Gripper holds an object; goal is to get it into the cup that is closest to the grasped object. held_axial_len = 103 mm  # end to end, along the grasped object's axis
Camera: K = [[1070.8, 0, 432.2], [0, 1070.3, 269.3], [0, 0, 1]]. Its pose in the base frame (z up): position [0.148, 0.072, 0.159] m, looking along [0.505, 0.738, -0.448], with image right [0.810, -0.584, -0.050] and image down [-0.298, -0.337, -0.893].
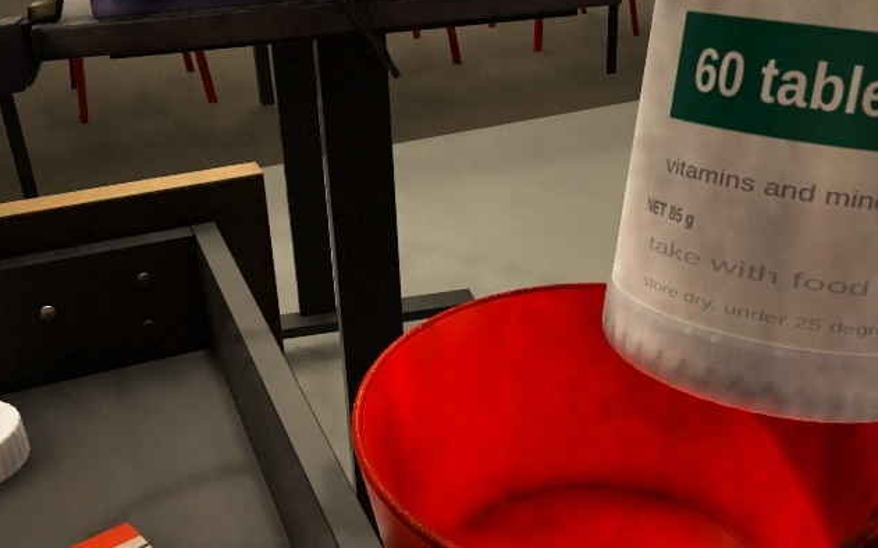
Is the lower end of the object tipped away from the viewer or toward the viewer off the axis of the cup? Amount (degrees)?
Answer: Toward, 13.3 deg
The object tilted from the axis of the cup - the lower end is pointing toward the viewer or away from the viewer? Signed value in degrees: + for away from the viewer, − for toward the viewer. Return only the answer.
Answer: -13.3
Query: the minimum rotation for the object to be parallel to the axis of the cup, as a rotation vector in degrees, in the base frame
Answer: [4, -14, 0]
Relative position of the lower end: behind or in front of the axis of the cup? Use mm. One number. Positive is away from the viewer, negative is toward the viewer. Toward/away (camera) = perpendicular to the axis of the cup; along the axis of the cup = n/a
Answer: -2.0
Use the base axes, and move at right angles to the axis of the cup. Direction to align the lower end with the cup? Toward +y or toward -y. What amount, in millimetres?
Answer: +y, 19.1 mm
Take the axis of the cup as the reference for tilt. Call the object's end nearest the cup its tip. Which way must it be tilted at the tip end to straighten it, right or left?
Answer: right
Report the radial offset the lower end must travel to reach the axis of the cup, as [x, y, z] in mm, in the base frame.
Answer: [-13.6, 19.1, 0.0]
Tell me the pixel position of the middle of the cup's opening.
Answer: (615, 409)
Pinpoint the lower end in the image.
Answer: (760, 365)
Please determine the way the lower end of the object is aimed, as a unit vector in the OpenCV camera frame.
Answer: [-0.11, 0.96, 0.26]
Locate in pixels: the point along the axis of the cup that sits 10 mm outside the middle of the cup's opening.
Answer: (616, 360)
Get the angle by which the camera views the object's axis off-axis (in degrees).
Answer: 72.6 deg
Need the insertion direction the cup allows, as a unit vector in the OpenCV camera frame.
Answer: [0.05, 0.89, 0.45]
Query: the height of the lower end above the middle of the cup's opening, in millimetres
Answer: 12.5 mm
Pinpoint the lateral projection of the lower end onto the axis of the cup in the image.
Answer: (617, 347)
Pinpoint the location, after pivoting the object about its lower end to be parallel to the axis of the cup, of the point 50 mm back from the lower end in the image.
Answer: (790, 66)
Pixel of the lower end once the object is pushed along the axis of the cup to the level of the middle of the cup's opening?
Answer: (754, 428)
